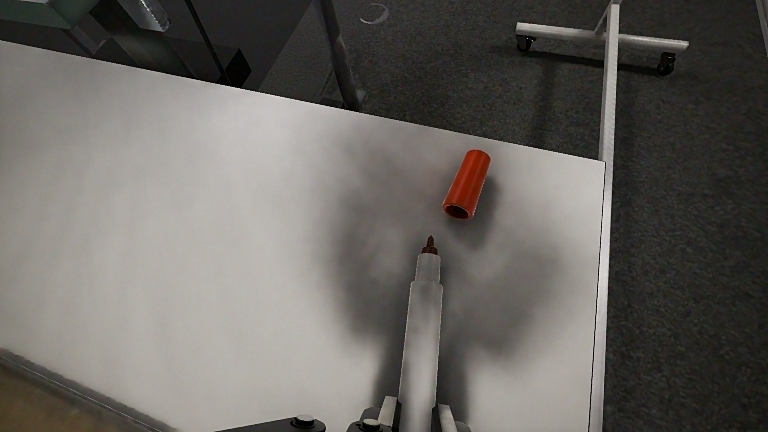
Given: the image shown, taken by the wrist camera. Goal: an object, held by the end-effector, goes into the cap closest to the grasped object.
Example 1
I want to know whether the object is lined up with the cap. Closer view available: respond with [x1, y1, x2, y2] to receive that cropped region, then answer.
[380, 190, 480, 290]
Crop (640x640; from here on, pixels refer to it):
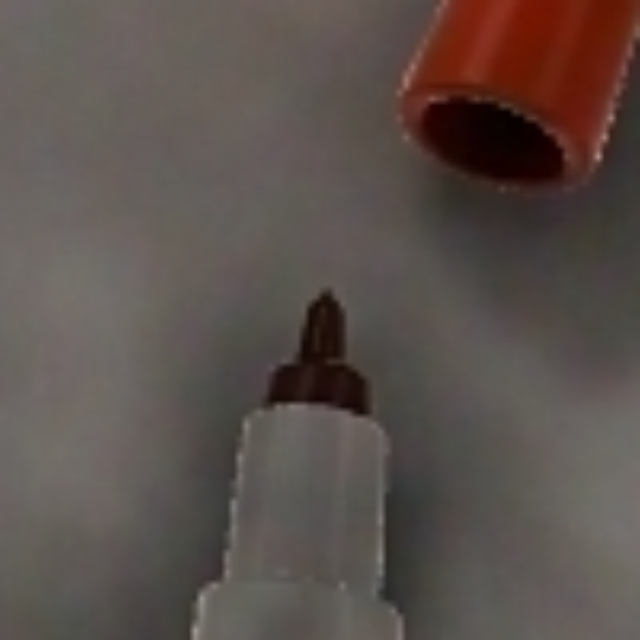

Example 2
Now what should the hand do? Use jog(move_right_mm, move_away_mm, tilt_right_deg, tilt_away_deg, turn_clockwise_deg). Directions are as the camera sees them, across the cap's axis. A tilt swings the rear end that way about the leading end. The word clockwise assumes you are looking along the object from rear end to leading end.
jog(7.7, -3.5, -16, 4, 0)
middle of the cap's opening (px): (491, 142)
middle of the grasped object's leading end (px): (327, 287)
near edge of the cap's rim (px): (506, 111)
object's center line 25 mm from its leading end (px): (300, 592)
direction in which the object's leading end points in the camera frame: [0.15, -0.88, 0.45]
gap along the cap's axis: 15.4 mm
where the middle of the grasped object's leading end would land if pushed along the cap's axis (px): (394, 125)
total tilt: 16°
